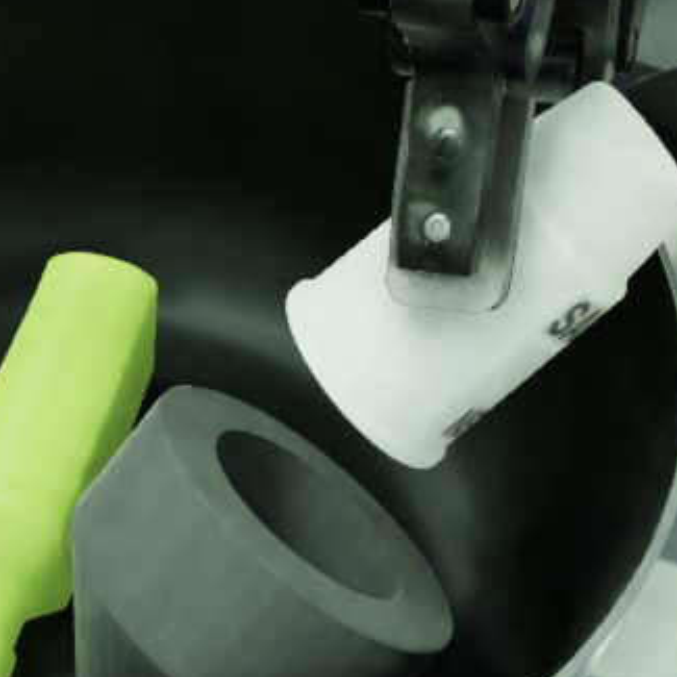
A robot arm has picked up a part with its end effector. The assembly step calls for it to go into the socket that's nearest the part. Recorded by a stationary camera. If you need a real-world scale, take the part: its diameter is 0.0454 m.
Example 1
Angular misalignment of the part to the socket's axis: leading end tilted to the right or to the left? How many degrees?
left, 10°
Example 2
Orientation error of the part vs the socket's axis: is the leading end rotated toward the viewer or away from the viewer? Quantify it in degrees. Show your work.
If it were straight, the part would be seen about 76° from end-on
It's seen about 71° from end-on
Its back end leans 76 - 71 = 5° toward the viewer, so its leading end points away from the viewer
Final answer: away, 5°
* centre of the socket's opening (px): (312, 513)
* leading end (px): (363, 377)
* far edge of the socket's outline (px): (334, 484)
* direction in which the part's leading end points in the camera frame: [-0.71, 0.52, 0.47]
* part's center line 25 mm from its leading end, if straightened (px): (445, 281)
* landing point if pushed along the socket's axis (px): (275, 481)
